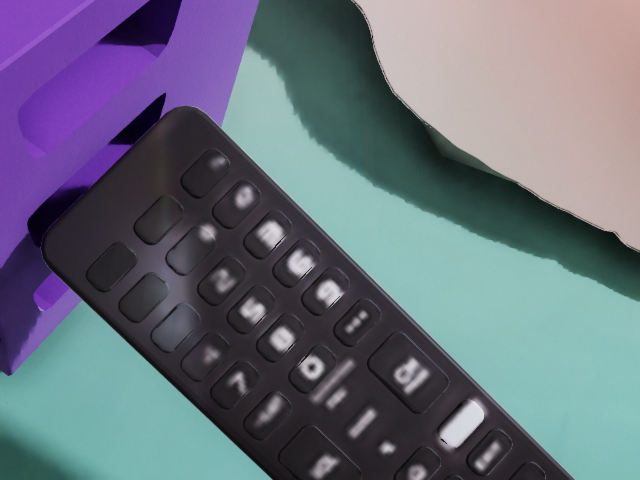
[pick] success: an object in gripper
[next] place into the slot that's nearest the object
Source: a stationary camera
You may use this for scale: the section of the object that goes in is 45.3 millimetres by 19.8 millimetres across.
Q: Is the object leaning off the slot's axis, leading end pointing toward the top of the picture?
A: Yes
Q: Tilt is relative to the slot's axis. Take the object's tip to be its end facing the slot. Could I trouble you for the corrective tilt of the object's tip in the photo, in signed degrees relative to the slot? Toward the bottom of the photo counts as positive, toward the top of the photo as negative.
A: +9°
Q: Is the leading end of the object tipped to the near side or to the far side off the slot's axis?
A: Near side
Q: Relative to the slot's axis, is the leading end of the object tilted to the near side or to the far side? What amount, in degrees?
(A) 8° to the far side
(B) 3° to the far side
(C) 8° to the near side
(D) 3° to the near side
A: C
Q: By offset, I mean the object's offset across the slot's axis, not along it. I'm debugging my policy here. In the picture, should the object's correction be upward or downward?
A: Downward
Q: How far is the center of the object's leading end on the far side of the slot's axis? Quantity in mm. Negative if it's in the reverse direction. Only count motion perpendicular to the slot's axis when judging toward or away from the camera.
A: -10.3
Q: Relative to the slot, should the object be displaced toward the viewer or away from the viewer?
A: Away from the viewer
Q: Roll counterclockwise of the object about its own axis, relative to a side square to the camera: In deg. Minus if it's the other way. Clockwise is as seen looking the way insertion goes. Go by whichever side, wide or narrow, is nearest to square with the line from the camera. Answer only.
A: +3
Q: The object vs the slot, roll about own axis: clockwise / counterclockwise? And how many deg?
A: 28° counterclockwise
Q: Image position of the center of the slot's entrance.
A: (100, 173)
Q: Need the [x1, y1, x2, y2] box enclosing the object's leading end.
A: [37, 100, 179, 240]
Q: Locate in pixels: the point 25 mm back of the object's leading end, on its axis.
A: (197, 254)
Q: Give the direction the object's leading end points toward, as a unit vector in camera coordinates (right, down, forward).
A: [-0.71, -0.70, -0.08]
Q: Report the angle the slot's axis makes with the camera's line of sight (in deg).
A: 72
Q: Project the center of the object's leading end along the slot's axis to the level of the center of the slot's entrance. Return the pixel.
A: (92, 158)
